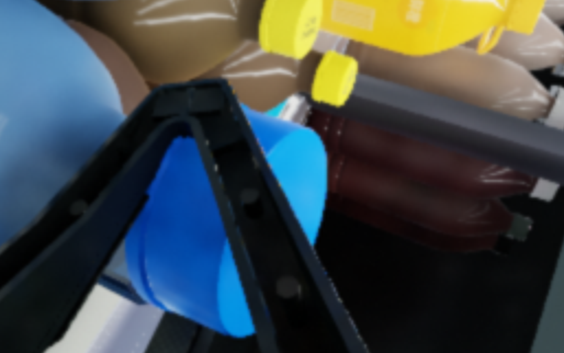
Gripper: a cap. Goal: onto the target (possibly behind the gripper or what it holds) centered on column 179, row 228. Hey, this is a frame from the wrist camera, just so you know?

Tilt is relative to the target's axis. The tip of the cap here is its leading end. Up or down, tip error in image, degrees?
Down 2°
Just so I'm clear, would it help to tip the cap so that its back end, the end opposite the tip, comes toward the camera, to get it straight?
No
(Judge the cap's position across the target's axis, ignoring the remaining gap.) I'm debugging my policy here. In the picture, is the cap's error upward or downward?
Upward
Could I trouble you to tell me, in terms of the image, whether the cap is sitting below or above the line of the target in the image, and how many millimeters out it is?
Above, 6 mm
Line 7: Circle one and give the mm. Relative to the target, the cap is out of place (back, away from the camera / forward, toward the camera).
Forward, toward the camera, 8 mm
